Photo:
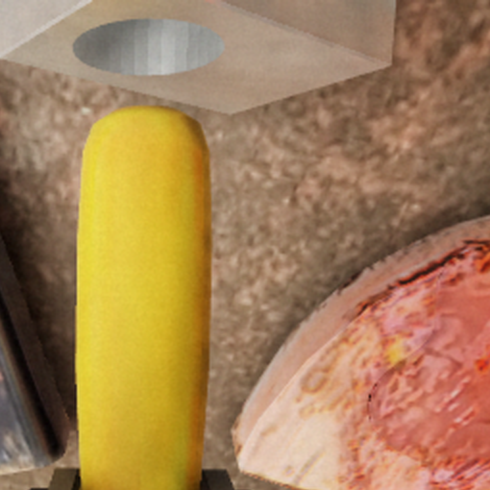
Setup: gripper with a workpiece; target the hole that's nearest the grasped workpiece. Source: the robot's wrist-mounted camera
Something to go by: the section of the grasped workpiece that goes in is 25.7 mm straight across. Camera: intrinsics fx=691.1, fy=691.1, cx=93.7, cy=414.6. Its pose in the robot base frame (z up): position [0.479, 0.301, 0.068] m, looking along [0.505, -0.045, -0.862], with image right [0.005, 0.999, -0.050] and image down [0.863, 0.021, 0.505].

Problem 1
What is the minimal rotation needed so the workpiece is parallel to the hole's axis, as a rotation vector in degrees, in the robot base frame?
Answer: [0, -3, 0]
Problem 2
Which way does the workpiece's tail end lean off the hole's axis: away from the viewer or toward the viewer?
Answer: away
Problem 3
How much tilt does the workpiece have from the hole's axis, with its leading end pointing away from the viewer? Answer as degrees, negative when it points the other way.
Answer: -3.4
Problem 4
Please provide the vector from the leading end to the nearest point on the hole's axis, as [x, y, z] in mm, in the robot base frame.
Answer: [-0.9, -0.1, 2.2]
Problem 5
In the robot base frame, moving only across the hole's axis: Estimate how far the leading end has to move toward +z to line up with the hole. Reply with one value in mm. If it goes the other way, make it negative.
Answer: 2
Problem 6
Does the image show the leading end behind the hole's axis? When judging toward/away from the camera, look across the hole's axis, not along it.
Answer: yes
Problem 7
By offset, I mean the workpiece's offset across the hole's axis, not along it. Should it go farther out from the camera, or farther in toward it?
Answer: Farther in toward the camera, 2 mm.
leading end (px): [146, 111]
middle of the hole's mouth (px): [147, 49]
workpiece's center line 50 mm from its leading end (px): [142, 366]
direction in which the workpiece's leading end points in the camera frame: [0.00, -0.98, -0.21]
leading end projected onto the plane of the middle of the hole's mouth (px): [147, 54]
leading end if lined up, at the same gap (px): [146, 107]
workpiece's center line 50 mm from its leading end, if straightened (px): [140, 367]
